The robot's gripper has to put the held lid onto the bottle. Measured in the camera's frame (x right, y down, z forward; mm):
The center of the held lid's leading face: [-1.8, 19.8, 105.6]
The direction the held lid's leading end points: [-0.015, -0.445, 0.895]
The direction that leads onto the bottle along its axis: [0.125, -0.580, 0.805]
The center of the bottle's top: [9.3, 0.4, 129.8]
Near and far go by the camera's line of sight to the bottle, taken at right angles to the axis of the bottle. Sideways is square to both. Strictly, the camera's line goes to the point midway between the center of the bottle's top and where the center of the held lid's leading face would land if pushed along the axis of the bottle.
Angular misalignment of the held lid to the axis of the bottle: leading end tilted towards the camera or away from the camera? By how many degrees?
Away, 10.2°
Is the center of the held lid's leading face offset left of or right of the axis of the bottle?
Left
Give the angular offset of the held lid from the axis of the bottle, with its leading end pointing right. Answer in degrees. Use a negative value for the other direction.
-7.0
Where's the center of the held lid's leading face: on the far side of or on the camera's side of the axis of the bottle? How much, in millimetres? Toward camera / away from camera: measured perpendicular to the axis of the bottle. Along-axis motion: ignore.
Far side, 2 mm
